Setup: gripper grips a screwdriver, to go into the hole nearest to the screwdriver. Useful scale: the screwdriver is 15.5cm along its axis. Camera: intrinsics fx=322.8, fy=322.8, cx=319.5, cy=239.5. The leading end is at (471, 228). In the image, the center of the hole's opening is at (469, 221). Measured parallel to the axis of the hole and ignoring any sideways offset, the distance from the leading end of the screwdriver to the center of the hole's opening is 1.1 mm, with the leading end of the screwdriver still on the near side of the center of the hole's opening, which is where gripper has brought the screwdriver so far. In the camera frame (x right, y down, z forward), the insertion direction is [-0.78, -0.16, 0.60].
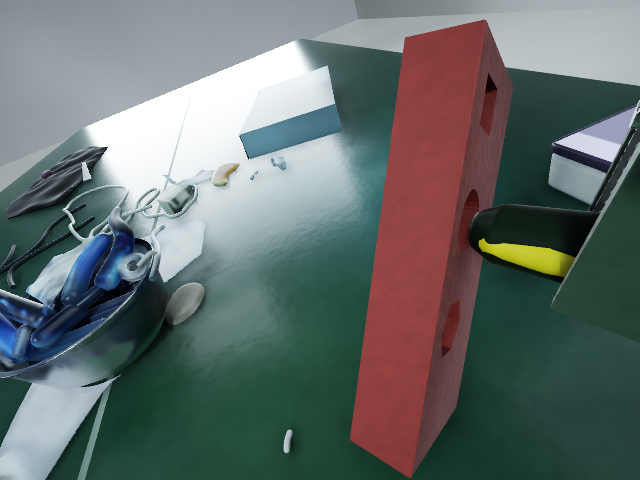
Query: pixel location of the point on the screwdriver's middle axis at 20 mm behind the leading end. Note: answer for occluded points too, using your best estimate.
(529, 239)
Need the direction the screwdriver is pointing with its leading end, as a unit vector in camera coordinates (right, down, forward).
[-0.71, -0.22, 0.66]
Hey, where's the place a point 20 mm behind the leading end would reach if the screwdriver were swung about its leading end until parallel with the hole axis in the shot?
(530, 236)
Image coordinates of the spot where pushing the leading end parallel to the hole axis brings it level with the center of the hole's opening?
(468, 228)
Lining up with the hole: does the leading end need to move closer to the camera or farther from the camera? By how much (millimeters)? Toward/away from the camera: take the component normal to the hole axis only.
1.4 mm closer
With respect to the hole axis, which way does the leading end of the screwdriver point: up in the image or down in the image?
Up
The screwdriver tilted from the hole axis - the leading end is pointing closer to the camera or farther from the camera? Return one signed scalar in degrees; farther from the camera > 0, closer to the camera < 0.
+5.3
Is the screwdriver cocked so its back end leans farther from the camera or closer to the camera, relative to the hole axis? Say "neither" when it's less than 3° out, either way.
Closer
